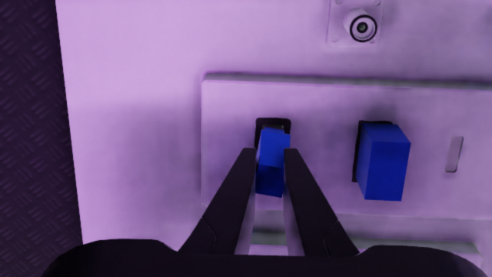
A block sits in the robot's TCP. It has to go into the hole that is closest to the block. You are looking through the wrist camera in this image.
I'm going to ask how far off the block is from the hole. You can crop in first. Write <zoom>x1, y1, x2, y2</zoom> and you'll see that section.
<zoom>220, 110, 350, 240</zoom>
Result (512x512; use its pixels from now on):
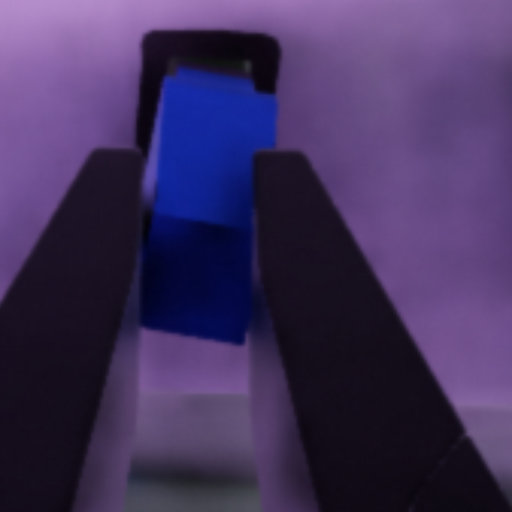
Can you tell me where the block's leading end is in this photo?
[195, 161]
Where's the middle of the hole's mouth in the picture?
[204, 158]
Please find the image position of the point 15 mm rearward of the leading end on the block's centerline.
[197, 226]
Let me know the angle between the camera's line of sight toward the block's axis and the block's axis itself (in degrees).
21
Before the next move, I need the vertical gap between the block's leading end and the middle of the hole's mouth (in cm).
0.2
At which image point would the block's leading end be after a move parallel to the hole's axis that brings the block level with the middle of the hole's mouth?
[195, 154]
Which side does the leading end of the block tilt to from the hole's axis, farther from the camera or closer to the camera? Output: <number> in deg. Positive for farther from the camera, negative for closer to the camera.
4
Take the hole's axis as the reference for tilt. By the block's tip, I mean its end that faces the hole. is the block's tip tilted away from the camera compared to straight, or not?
yes
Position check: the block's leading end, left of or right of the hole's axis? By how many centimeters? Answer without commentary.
0.1 cm left
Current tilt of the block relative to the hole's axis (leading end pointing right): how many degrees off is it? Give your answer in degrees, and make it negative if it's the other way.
0
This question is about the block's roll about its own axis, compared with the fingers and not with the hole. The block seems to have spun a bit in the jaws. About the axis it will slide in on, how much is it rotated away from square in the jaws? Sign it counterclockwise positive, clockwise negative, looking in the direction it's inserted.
-10°
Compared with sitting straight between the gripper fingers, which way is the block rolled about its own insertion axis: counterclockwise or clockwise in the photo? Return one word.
clockwise
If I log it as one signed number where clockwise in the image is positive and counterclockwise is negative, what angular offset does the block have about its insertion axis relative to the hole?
8°
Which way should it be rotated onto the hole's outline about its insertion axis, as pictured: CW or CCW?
CCW
